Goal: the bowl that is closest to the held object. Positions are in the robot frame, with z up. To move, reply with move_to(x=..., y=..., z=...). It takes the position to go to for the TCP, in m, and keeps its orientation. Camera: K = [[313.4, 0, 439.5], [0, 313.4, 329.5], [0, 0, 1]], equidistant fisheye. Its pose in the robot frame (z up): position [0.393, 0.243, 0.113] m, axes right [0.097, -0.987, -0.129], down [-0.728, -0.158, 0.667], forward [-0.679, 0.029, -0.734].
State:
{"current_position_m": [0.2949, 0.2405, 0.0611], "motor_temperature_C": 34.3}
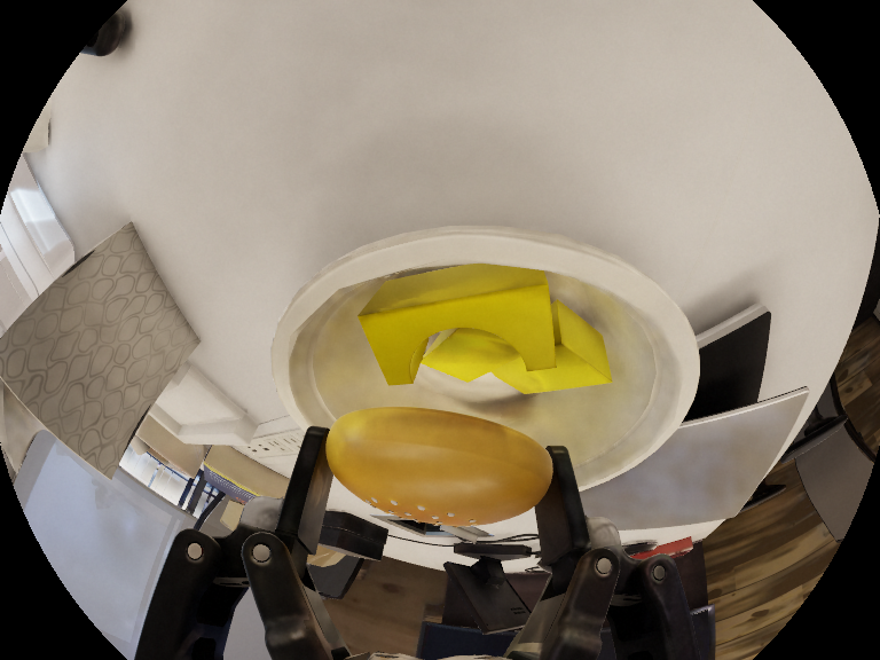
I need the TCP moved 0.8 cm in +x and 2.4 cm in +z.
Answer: move_to(x=0.3029, y=0.2405, z=0.0851)
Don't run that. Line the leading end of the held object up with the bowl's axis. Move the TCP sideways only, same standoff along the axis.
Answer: move_to(x=0.2934, y=0.2270, z=0.0611)
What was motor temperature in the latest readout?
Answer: 34.3 C
